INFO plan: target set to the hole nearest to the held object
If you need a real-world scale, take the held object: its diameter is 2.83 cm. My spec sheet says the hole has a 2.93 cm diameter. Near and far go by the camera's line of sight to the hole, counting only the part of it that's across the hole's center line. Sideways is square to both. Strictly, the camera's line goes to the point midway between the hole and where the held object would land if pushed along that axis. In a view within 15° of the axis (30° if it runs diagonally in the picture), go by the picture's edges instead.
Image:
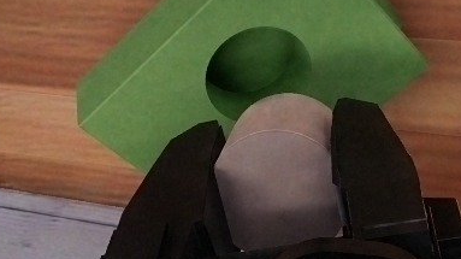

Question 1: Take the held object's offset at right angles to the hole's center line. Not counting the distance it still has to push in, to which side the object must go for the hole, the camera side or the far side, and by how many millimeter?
To the camera side, 2.4 mm.
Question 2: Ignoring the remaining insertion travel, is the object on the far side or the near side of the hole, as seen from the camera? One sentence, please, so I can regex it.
It is on the far side.
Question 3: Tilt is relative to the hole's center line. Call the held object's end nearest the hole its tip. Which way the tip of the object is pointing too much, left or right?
It points too much to the right.
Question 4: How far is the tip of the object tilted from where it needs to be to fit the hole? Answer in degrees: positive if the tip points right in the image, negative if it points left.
+12°
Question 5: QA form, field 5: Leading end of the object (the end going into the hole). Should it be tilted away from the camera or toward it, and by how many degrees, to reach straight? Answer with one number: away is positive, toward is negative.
-22°
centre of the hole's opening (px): (259,76)
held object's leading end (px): (289,151)
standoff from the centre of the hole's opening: 32.1 mm
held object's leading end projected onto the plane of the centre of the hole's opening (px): (259,85)
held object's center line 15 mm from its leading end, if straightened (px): (306,188)
